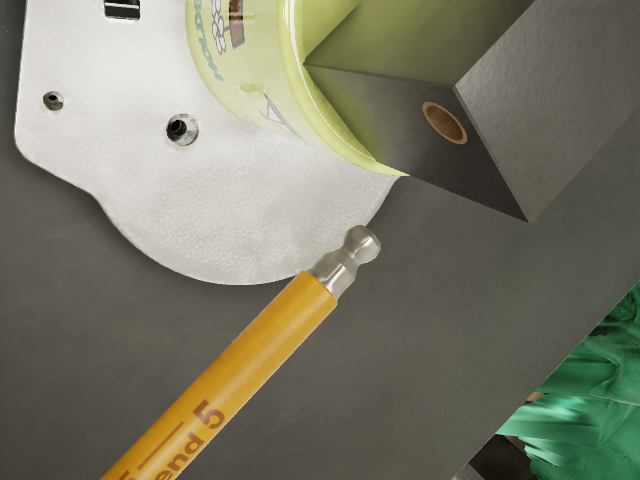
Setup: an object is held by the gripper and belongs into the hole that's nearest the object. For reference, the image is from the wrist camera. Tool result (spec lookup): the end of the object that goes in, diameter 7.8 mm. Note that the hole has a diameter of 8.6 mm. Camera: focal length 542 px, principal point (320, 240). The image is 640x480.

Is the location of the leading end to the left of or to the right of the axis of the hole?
right
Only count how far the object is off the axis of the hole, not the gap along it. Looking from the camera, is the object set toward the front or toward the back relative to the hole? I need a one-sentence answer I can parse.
It is set toward the front.
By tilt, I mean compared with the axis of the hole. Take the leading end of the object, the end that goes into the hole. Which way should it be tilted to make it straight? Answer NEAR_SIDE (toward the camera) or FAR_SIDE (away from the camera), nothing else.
NEAR_SIDE
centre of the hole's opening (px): (444, 123)
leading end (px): (369, 234)
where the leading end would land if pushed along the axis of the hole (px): (475, 121)
